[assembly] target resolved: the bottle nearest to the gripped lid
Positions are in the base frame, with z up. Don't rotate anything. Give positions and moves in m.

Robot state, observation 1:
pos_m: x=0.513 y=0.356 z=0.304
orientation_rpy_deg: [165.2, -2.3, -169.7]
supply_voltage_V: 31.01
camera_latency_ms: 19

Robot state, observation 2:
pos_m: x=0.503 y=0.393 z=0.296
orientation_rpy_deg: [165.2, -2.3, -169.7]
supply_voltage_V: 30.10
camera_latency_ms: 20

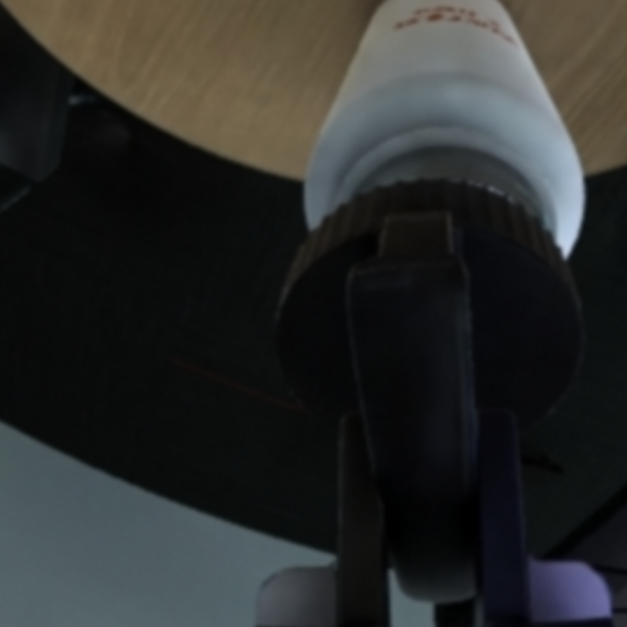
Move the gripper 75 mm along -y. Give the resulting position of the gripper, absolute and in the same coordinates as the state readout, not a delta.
x=0.503 y=0.318 z=0.296
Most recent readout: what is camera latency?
20 ms
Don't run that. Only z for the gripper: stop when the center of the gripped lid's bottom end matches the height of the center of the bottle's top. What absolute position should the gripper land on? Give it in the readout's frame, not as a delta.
x=0.503 y=0.393 z=0.276
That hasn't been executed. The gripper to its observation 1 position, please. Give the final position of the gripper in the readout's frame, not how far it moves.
x=0.513 y=0.356 z=0.304
